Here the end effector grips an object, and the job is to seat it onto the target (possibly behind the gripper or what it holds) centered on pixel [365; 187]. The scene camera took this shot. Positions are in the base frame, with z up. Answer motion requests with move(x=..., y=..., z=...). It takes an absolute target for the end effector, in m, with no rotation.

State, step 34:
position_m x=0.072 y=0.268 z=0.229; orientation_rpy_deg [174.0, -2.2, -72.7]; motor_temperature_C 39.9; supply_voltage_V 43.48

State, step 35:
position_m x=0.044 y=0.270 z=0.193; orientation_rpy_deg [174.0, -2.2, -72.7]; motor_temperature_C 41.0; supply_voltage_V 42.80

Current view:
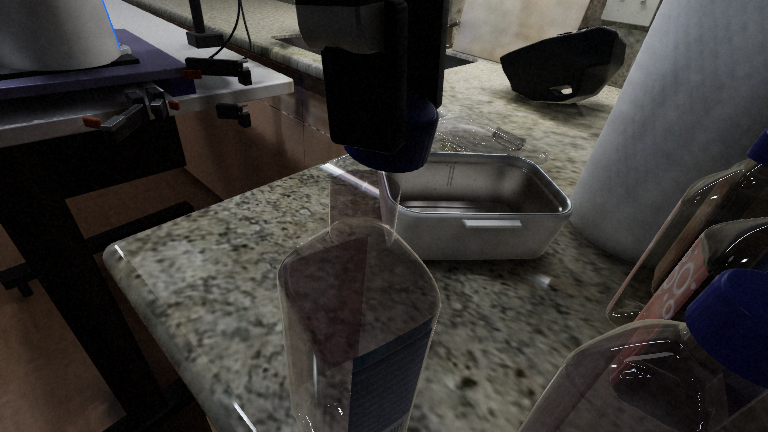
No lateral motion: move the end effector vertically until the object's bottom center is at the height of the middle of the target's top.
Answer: move(x=0.044, y=0.270, z=0.180)
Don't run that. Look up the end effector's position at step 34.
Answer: x=0.072 y=0.268 z=0.229
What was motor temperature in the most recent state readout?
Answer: 41.0 C
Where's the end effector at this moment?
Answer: x=0.044 y=0.270 z=0.193
